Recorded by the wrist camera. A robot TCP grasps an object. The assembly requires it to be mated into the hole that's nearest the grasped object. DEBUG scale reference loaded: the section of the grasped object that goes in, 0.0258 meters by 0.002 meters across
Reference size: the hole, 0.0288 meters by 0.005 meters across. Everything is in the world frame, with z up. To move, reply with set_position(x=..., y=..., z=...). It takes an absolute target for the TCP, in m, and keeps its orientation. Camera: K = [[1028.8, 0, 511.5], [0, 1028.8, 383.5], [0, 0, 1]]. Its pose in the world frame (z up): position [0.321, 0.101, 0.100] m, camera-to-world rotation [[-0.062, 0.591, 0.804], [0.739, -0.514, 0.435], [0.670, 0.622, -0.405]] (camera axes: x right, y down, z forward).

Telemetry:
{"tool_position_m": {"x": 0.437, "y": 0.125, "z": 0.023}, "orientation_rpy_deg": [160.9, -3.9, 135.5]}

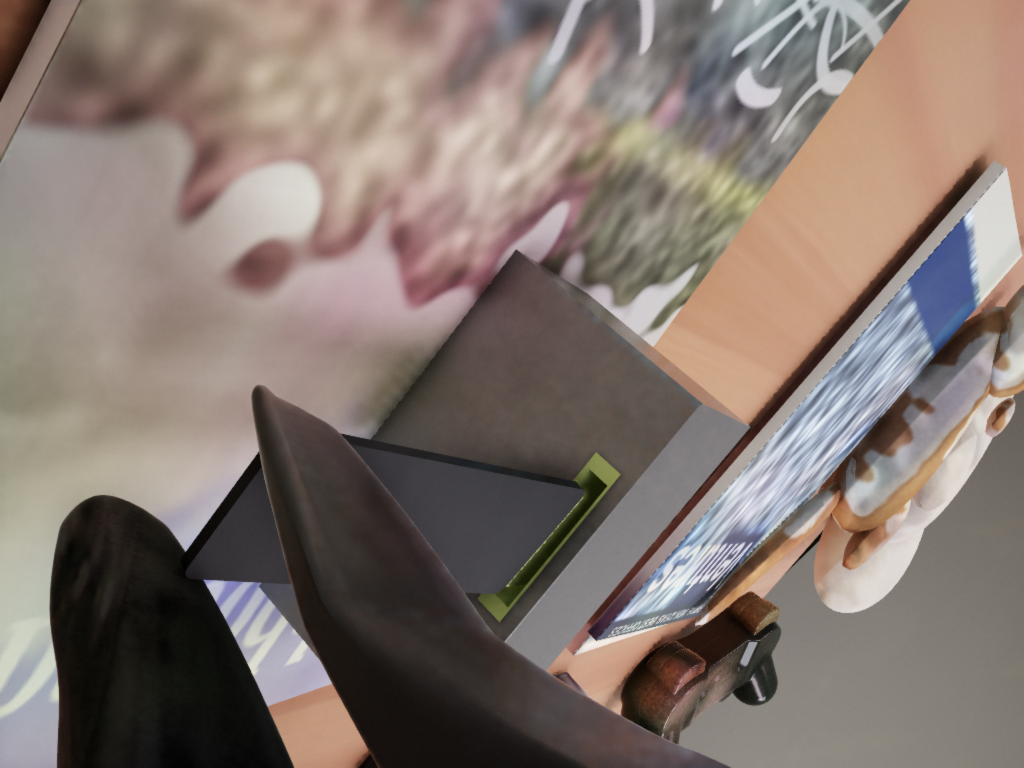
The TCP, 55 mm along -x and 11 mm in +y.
set_position(x=0.382, y=0.136, z=0.023)

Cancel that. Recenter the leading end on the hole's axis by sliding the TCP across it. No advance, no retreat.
set_position(x=0.437, y=0.125, z=0.023)
